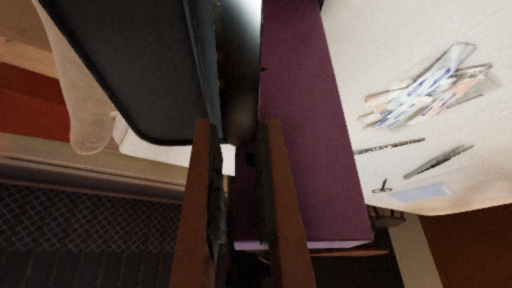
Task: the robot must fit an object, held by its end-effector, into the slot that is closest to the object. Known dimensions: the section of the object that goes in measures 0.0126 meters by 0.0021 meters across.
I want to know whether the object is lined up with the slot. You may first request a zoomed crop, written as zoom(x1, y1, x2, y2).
zoom(160, 50, 310, 200)
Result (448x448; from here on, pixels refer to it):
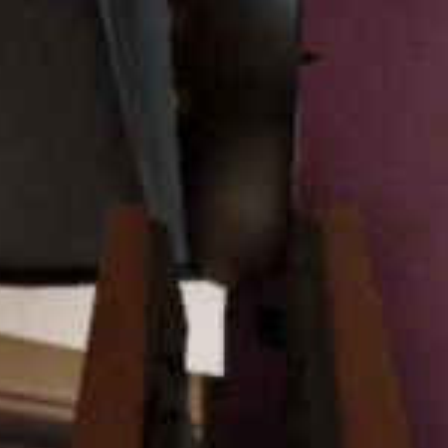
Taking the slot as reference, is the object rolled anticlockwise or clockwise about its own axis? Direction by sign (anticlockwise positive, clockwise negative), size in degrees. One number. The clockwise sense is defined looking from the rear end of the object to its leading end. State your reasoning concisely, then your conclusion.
Across its leading end, its midline runs from [207, 282] to [271, 281]
Matched to the slot, that would run from [207, 281] to [271, 281]
So it's rolled about 2° anticlockwise
=> +2
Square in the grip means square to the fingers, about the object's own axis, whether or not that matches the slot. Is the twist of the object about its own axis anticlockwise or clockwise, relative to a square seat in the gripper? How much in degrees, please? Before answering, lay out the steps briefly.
Across its leading end, its midline runs from [207, 282] to [271, 281]
Square in the fingers, that would run from [207, 282] to [271, 281]
So it's rolled about 0°
=> 0°
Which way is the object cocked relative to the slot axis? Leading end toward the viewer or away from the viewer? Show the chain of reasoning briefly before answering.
Leading end at [239, 281]
30 mm back along its center line: [236, 81]
If it were straight, that would be at [235, 126]
The difference has a component of 50.1 px away from the viewer
At about 8.12 px/mm, that's 50.1 / 8.12 = 6.2 mm
Its rear end leans asin(6.2 / 30) = 12° that way, so its leading end points toward the viewer
=> toward
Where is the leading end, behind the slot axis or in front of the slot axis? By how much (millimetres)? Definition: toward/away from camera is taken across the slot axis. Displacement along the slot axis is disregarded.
in front, 1.1 mm
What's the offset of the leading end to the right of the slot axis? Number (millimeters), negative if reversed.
-10.7
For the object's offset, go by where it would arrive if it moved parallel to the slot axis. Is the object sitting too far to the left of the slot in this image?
Yes
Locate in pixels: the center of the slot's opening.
[314, 326]
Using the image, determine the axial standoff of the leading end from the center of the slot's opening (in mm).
13.9 mm
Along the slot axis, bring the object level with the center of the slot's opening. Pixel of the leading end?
[240, 327]
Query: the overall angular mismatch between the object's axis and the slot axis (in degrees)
12°
